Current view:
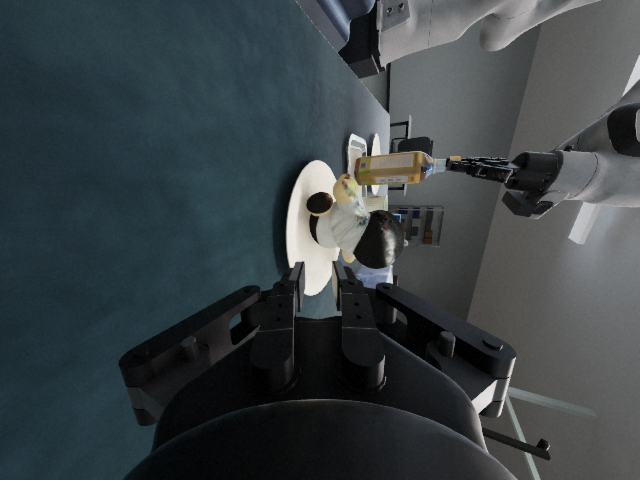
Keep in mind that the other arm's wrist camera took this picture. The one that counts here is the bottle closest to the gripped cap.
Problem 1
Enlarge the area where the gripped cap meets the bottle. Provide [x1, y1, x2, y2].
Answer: [410, 120, 510, 220]
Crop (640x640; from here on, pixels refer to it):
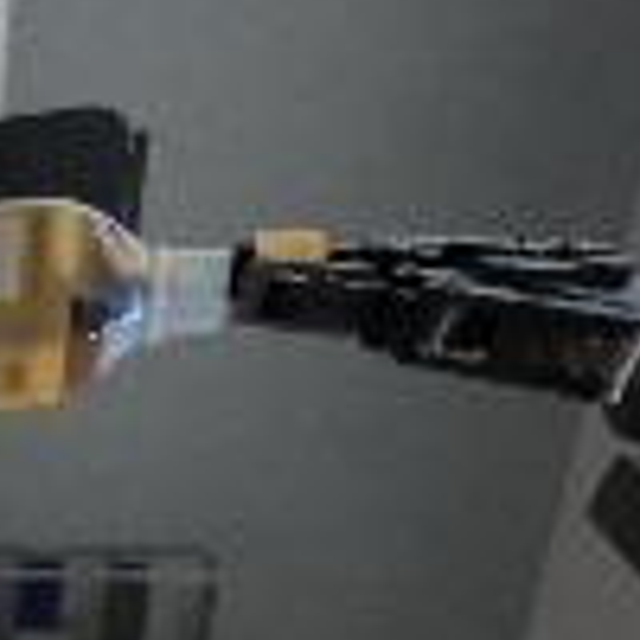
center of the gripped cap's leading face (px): [244, 281]
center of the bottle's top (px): [222, 290]
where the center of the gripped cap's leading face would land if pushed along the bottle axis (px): [219, 283]
